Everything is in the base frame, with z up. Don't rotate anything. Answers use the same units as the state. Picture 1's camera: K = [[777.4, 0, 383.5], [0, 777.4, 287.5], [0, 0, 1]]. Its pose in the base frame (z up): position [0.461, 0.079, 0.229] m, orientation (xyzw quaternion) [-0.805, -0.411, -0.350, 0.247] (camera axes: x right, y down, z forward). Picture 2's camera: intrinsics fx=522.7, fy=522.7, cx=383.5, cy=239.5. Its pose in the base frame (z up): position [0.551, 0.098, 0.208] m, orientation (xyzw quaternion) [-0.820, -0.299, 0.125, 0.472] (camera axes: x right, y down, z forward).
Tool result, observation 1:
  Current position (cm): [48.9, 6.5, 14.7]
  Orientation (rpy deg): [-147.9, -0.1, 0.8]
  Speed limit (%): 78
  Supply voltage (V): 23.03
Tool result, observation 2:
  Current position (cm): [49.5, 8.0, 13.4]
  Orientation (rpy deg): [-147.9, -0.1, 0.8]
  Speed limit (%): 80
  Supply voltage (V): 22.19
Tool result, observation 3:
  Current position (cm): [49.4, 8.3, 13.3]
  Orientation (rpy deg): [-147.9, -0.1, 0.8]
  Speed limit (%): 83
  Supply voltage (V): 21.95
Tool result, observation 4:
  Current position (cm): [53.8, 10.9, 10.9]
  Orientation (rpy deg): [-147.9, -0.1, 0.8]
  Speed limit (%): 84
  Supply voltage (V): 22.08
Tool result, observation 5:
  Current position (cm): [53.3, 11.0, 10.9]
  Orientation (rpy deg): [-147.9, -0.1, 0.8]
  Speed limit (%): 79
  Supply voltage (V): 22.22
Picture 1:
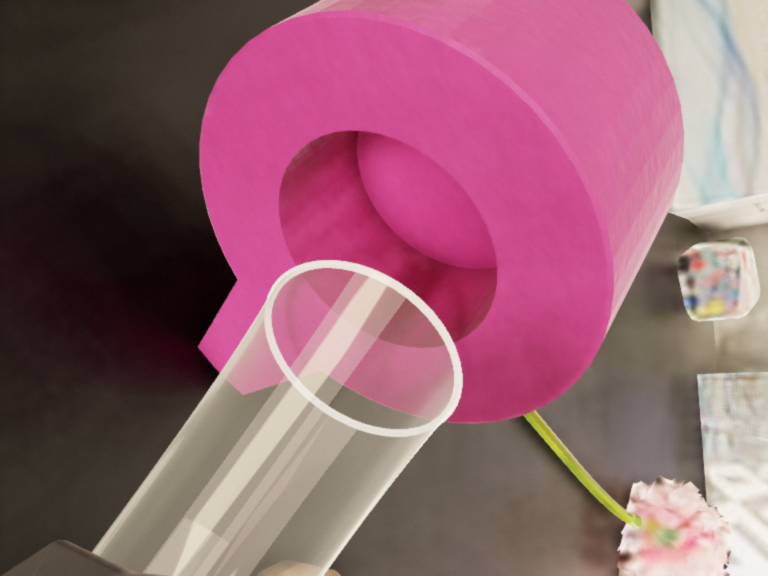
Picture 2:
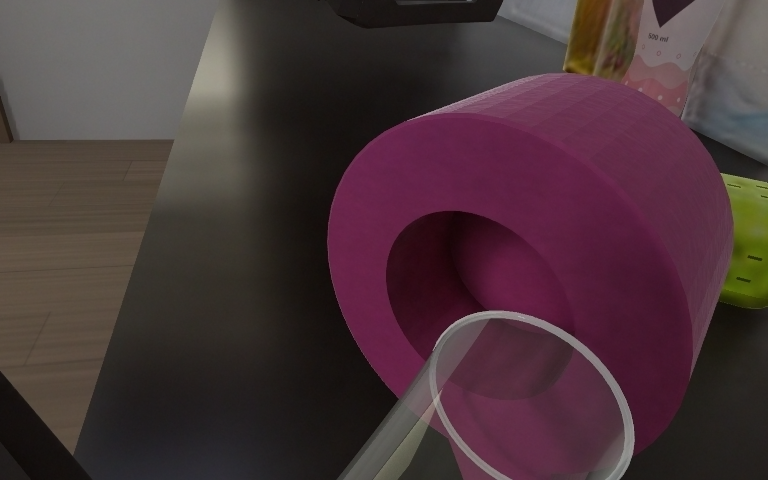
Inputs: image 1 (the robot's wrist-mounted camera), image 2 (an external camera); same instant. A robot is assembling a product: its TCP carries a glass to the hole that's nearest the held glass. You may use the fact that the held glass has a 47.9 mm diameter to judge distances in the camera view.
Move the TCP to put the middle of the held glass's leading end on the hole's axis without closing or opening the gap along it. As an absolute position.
[51.3, 11.0, 12.1]
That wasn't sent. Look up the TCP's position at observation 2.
[49.5, 8.0, 13.4]
